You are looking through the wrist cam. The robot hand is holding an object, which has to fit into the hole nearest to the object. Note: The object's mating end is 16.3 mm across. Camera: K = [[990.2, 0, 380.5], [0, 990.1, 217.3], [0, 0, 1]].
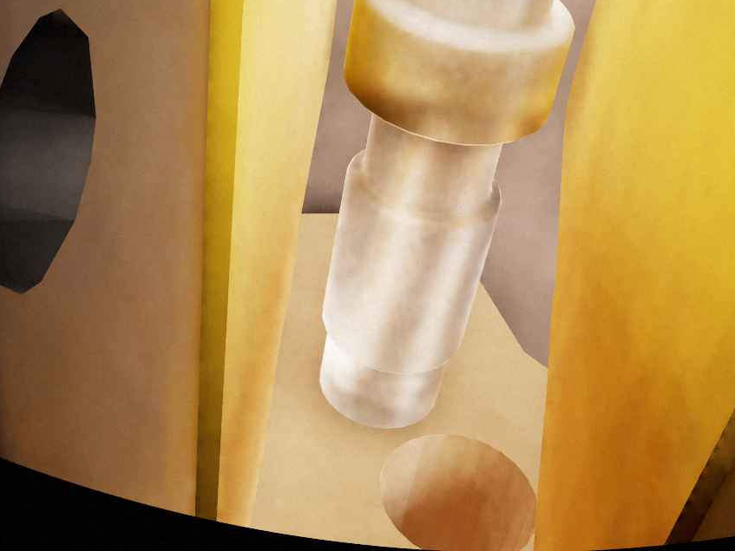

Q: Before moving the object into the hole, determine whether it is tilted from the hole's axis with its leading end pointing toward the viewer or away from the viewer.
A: away

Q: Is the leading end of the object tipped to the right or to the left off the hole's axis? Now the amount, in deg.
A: left, 1°

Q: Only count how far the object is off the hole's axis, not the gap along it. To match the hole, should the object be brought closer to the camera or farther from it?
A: Closer

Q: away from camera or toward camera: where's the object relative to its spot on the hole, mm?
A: away from camera, 5 mm
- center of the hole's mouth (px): (459,494)
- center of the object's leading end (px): (377,387)
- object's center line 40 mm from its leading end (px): (448,91)
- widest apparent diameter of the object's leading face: 119 px
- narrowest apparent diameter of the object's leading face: 84 px
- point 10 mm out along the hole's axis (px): (477,435)
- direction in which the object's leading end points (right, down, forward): [-0.17, 0.80, 0.57]
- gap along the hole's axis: 8 mm
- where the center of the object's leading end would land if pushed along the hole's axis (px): (366,435)
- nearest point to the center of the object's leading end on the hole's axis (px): (474,446)
